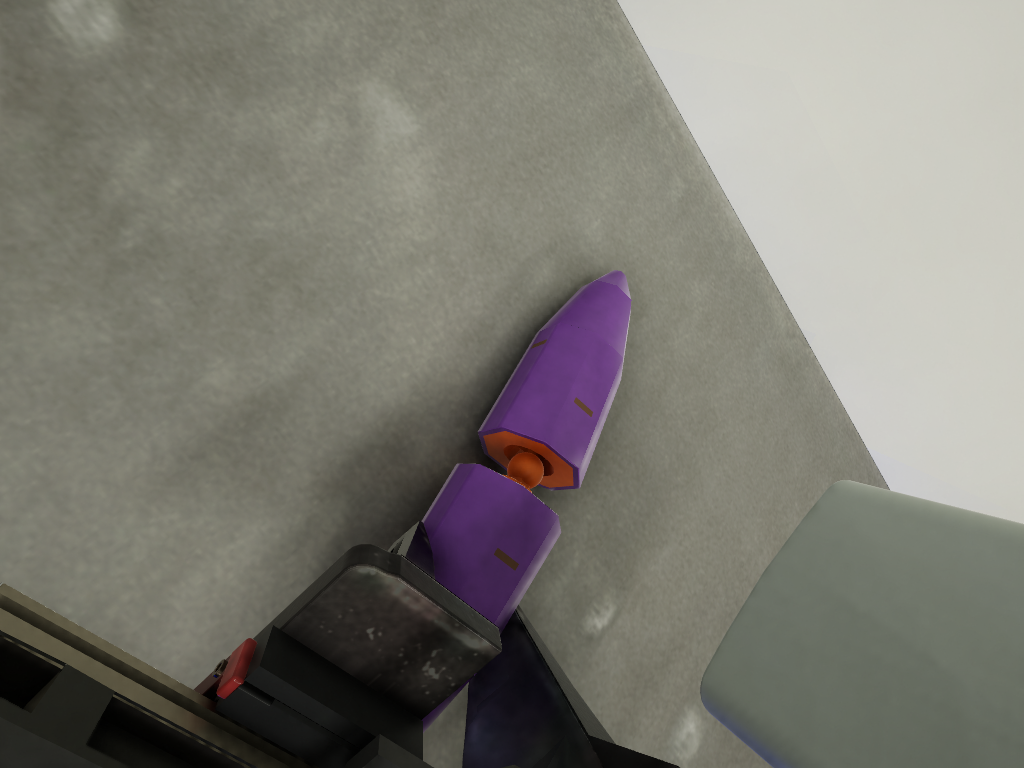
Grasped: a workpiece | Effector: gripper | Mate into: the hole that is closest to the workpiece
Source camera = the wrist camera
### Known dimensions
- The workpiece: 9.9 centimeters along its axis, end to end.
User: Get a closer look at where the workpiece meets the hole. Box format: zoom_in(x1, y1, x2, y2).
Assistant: zoom_in(430, 400, 630, 600)
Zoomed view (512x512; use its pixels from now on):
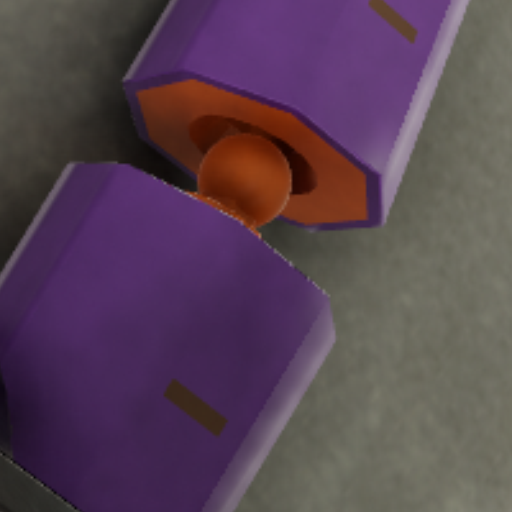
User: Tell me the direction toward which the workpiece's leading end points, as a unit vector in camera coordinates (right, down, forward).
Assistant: [0.51, -0.77, 0.40]
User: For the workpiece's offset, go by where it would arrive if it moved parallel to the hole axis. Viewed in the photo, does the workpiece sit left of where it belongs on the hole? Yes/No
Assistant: No
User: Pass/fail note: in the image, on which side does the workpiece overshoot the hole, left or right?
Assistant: Right
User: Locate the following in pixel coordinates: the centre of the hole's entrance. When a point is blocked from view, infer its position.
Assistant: (252, 155)
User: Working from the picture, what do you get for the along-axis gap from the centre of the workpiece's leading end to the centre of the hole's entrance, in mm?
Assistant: 0.6
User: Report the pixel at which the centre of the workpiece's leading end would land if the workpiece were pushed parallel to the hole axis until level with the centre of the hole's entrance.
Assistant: (269, 139)
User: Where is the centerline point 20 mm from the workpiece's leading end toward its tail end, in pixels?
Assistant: (180, 286)
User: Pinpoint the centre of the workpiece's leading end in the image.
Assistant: (267, 143)
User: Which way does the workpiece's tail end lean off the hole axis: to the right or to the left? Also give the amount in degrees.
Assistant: 5 degrees left
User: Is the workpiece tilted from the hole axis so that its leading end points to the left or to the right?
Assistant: Right
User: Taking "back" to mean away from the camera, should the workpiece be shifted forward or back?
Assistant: back
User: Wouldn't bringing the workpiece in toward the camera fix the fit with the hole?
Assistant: No
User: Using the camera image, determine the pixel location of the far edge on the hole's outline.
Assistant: (242, 177)
